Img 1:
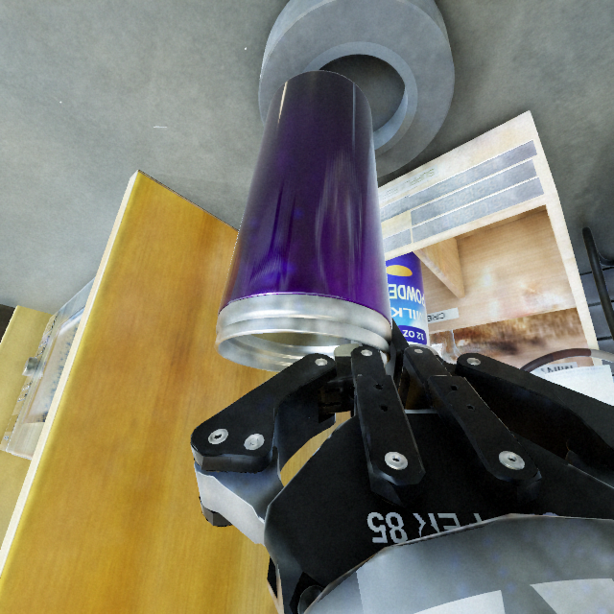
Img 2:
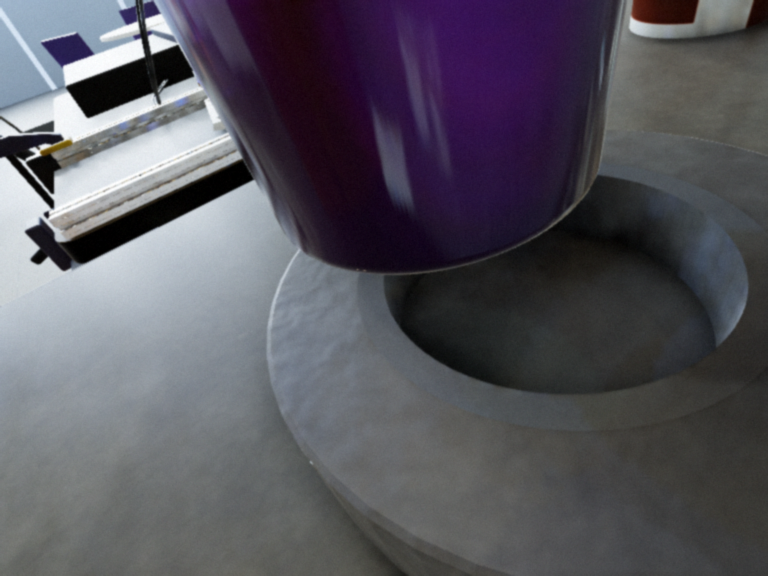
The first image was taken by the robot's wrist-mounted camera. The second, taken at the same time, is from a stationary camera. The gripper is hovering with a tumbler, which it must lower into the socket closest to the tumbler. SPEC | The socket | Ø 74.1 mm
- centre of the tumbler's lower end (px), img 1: [319, 121]
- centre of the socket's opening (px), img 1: [352, 112]
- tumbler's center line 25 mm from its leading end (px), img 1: [317, 149]
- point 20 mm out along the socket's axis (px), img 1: [352, 132]
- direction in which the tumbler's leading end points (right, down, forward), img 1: [0.07, -0.92, 0.38]
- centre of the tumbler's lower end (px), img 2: [429, 178]
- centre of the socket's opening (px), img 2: [541, 254]
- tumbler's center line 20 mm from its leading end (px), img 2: [411, 85]
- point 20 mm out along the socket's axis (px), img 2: [543, 175]
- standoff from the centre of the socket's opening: 19.7 mm
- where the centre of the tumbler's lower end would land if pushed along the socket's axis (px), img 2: [440, 248]
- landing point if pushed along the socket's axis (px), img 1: [320, 101]
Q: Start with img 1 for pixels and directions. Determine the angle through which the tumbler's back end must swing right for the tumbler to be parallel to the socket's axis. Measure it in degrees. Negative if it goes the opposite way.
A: 1
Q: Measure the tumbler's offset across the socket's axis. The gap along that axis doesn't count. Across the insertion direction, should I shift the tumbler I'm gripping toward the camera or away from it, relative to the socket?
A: I should shift it away from the camera.
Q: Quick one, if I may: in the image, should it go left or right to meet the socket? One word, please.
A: right
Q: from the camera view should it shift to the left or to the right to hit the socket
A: to the right
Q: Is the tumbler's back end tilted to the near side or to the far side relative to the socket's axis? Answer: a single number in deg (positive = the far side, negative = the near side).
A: 1
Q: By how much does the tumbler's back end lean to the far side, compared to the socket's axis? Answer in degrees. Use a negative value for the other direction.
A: 1
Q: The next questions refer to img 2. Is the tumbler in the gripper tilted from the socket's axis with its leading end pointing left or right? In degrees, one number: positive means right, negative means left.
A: 1
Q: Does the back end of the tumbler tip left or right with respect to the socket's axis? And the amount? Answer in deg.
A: 1 degree left
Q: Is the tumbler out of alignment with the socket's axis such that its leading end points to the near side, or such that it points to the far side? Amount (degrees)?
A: 1 degree to the far side
